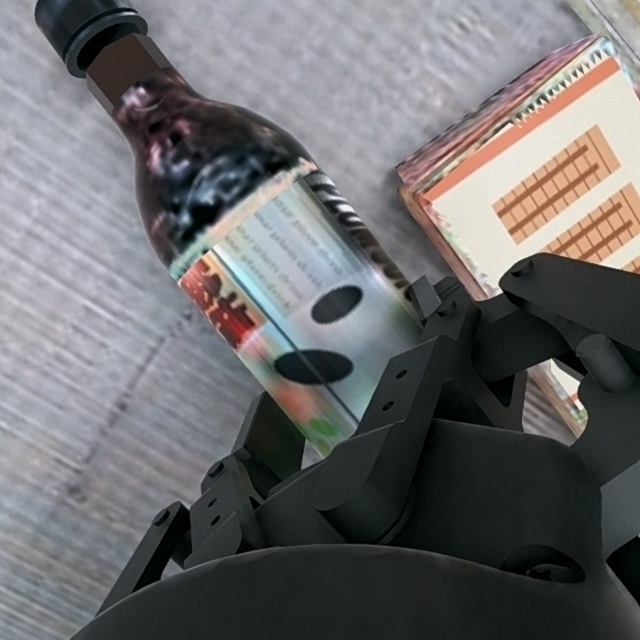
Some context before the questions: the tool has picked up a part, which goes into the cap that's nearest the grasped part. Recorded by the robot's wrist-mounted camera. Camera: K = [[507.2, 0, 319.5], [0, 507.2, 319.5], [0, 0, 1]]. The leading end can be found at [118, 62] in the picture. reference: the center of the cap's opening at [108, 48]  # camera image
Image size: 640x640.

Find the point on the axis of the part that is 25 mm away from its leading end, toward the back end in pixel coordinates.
[171, 128]

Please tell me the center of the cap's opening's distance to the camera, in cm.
20.7 cm

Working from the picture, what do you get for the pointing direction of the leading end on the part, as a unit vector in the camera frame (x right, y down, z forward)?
[-0.62, -0.77, -0.15]

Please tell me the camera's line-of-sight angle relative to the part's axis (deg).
66°

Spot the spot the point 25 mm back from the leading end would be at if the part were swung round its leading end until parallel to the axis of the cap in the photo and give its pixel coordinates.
[167, 132]

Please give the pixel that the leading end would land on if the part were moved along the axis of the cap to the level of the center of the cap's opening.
[95, 29]

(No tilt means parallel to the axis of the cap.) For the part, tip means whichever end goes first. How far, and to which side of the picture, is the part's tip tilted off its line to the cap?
4° to the left

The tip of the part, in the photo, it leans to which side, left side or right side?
left

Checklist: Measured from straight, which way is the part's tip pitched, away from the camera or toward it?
The tip is pitched 2° away from the camera.

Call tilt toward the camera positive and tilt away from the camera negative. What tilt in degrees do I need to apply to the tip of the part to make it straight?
+2°

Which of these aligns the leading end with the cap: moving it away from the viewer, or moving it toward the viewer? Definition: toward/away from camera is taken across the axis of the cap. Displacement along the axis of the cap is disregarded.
away

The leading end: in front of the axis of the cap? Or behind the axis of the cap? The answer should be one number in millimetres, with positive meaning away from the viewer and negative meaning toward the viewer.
-14
